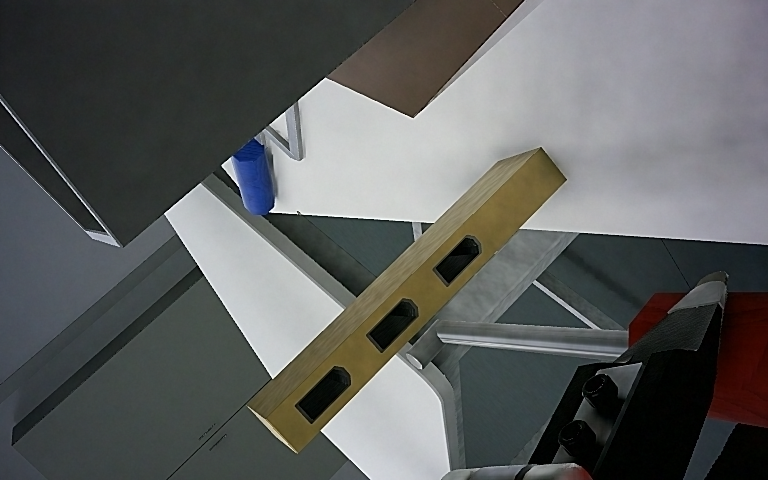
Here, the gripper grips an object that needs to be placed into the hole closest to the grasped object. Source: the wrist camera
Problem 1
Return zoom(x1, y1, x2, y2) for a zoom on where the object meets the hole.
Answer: zoom(330, 240, 560, 470)
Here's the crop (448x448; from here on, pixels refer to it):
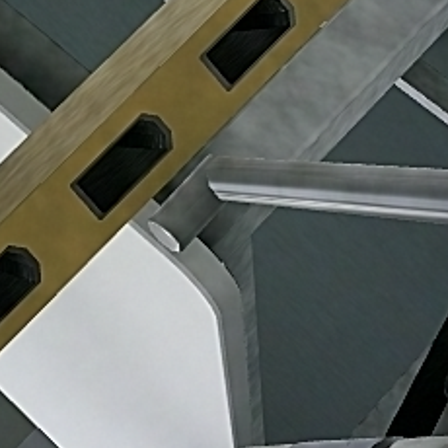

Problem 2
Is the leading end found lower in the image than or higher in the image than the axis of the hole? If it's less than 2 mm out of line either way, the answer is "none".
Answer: lower

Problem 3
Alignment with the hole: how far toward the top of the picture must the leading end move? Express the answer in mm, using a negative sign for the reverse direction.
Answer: +4.7

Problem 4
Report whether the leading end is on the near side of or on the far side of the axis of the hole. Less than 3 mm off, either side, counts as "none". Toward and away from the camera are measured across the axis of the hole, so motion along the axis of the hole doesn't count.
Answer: far side

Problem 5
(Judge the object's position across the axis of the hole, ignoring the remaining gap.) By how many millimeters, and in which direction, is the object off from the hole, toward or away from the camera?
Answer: 4.4 mm away from the camera

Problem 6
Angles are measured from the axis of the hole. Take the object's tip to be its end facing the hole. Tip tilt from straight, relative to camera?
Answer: 5° toward the camera.

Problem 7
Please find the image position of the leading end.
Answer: (188, 198)

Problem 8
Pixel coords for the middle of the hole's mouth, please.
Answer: (125, 163)

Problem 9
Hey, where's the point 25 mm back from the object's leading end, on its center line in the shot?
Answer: (264, 207)

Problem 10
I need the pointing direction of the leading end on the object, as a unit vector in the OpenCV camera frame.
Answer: [-0.42, 0.06, 0.91]

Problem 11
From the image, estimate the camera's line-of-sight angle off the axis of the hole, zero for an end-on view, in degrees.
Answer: 20

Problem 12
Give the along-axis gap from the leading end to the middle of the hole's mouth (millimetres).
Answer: 20.4

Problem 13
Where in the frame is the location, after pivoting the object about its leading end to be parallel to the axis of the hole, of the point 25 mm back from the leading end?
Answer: (250, 208)
